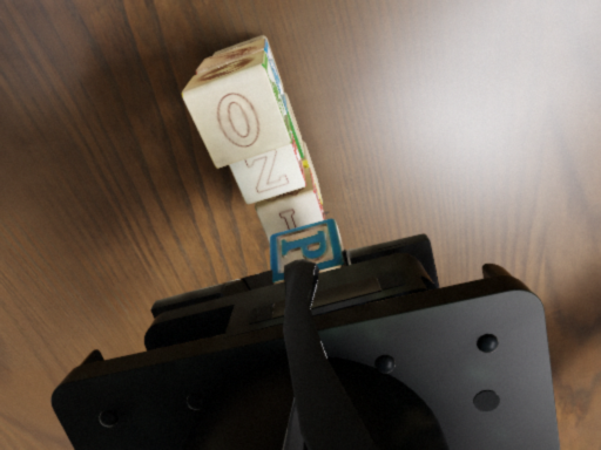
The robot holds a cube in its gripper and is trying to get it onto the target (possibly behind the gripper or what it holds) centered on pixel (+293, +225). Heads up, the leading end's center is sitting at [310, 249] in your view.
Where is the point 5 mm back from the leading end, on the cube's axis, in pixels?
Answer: [311, 257]
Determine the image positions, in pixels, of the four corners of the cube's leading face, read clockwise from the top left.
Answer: [269, 234], [334, 216], [348, 263], [289, 278]
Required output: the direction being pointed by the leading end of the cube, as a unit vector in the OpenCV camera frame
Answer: [-0.07, -0.63, 0.77]
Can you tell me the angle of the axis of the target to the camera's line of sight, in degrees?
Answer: 31.3°
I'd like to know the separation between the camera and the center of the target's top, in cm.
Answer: 20.7 cm
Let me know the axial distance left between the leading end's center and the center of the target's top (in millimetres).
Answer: 19.7 mm
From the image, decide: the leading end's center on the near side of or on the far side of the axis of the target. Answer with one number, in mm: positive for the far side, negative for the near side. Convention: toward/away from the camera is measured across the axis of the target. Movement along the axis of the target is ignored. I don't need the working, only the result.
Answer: 2.0
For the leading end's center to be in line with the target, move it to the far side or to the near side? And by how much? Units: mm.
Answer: Near side, 2.0 mm
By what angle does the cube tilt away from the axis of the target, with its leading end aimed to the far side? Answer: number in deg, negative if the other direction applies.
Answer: -7.9
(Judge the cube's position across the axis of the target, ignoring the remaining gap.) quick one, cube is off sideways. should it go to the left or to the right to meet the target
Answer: to the left
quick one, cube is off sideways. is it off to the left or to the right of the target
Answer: to the right
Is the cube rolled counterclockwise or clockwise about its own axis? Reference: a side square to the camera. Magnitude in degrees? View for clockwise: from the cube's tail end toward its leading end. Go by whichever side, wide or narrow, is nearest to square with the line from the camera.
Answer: Counterclockwise, 9.6°
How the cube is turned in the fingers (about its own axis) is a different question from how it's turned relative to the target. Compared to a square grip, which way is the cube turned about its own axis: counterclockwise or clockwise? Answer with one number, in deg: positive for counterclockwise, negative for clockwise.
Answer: 1.5
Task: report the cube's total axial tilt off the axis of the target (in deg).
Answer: 7.9°
